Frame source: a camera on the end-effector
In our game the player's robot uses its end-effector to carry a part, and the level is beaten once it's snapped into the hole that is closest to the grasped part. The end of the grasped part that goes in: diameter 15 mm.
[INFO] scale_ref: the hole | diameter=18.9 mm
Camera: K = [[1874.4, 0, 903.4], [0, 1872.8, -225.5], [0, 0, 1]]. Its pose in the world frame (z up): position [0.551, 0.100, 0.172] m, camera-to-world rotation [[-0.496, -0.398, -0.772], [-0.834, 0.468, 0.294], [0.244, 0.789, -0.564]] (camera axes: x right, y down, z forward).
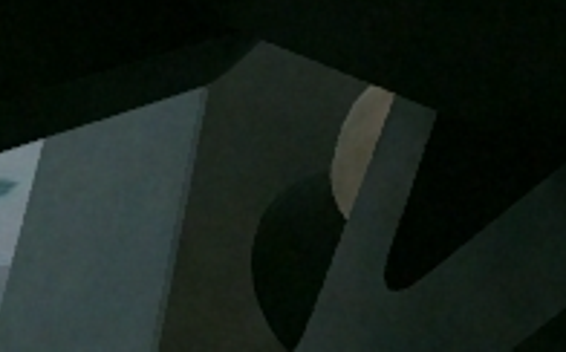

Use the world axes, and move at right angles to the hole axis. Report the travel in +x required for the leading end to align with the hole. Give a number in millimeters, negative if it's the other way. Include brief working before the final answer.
Move down in the image ≈ 4.4 mm, along [-0.60, -0.15, 0.78]
Move away from the camera ≈ -3.3 mm, along [-0.76, -0.19, -0.62]
x: 4.4 × -0.6 + -3.3 × -0.76 = -0.1 mm
Answer: -0.1
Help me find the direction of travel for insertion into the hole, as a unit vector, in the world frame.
[-0.24, 0.97, 0.00]
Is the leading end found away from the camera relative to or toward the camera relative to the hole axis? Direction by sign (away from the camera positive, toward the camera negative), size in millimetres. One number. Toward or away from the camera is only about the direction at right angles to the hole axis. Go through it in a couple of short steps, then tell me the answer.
Leading end at (386, 188), hole at (359, 278)
Gap along the axis ≈ 5.1 mm
Pushed straight in, it lands at (351, 215)
Its miss has a component of 32.5 px away from the camera
Scale that way ≈ 9.98 px/mm
Offset = 32.5 / 9.98 = 3.3 mm
Answer: +3.3
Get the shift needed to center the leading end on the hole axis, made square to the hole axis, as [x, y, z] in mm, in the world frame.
[-0.2, 0.0, 5.5]
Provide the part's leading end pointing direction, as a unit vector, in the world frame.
[-0.23, 0.97, -0.01]
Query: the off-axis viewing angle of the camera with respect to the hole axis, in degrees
40 degrees
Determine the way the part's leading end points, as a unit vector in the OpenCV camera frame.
[-0.70, 0.54, 0.47]
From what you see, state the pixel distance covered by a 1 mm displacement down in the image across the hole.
12.4
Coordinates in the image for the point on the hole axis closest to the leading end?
(394, 251)
